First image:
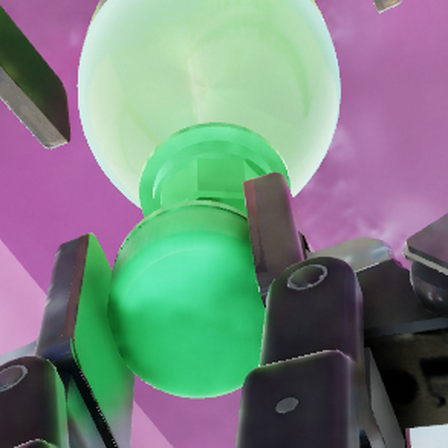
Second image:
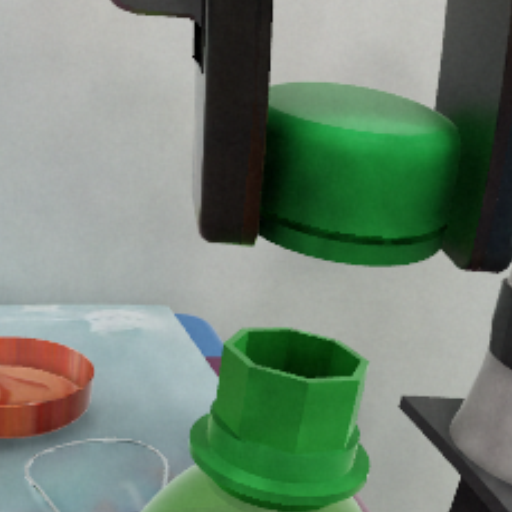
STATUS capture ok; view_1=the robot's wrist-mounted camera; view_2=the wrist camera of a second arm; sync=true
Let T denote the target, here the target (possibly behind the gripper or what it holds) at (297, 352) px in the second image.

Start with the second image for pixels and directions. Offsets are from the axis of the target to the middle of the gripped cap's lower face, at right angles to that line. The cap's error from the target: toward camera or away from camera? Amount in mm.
Toward camera, 9.1 mm.

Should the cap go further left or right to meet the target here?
left

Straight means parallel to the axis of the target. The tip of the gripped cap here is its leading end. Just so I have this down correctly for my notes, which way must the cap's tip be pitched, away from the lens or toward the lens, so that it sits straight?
Toward

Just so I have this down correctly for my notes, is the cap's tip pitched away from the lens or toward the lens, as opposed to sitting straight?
Away

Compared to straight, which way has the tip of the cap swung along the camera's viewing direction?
Away from the camera
